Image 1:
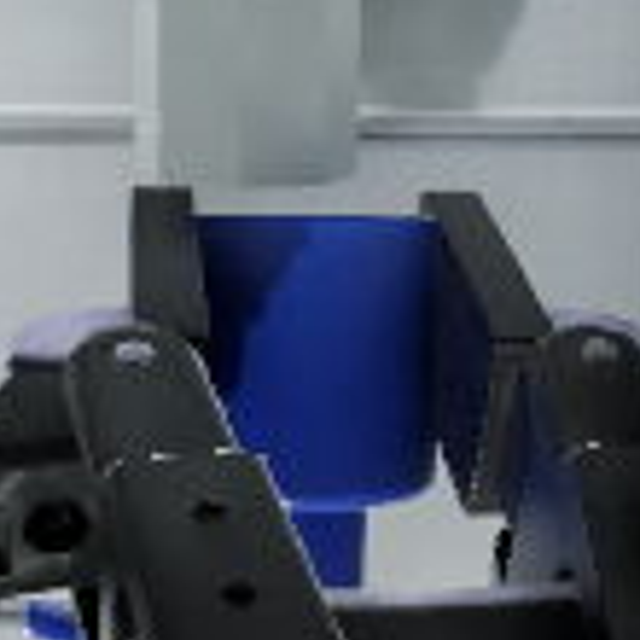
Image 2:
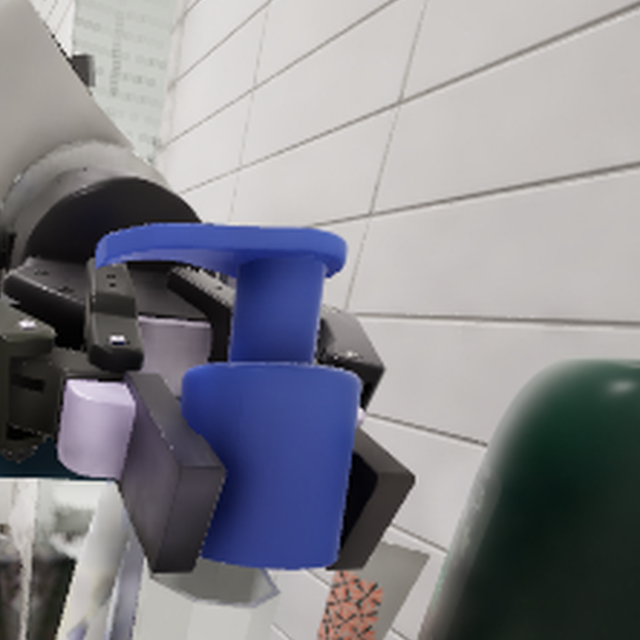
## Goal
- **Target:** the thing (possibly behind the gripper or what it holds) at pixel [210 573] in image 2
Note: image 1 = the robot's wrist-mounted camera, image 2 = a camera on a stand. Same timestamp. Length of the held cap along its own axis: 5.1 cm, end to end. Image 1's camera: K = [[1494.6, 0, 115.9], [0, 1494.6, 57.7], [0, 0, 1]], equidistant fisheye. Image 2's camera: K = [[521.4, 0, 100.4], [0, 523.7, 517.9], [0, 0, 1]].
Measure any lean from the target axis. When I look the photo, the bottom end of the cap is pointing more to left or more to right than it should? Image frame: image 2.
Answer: right
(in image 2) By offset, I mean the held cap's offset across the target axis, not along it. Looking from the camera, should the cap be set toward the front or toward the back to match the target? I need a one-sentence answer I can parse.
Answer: It should be set toward the front.
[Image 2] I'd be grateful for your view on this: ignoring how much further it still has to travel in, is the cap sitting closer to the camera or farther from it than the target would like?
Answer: farther
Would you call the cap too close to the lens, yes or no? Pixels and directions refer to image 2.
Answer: No
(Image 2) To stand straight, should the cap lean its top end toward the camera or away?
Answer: toward
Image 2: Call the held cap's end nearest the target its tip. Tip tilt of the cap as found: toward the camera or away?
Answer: As found, the tip is tilted 7.9° toward the camera.
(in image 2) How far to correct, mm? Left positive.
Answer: 6 mm
